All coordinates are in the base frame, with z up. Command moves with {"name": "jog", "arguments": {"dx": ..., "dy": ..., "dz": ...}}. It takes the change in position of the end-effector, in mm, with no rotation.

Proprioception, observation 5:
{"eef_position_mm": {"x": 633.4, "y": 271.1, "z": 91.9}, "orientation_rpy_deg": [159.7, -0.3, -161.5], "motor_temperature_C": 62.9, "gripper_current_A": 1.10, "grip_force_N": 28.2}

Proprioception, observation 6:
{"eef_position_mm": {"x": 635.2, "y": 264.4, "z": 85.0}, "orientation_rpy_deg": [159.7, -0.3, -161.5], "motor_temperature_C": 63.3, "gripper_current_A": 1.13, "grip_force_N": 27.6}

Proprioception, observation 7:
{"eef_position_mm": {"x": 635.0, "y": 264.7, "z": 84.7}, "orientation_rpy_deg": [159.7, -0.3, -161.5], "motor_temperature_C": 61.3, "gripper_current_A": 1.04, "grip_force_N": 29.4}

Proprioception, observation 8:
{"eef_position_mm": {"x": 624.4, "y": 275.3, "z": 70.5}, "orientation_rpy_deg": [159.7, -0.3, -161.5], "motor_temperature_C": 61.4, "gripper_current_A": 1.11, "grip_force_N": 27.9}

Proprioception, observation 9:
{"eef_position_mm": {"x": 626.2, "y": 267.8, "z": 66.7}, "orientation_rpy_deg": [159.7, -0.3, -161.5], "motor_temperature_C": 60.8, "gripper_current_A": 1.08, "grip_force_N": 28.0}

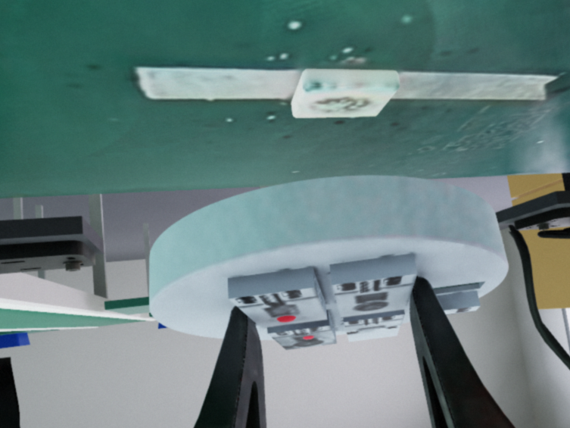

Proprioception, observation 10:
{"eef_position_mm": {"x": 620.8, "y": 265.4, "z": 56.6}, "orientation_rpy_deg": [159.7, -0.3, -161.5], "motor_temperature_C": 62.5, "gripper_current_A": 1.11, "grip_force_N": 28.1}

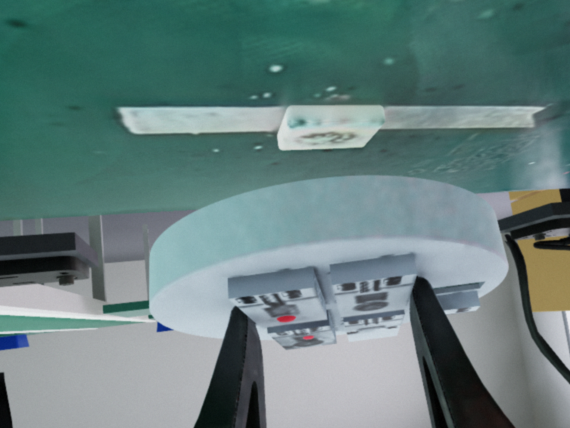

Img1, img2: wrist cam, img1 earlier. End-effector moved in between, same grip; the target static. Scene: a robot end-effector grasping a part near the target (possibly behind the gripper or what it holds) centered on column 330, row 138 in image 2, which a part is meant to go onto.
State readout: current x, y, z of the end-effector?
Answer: {"x": 620.8, "y": 265.4, "z": 56.6}
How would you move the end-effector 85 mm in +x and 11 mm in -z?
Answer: {"name": "jog", "arguments": {"dx": 85.0, "dy": 0.0, "dz": -11.0}}
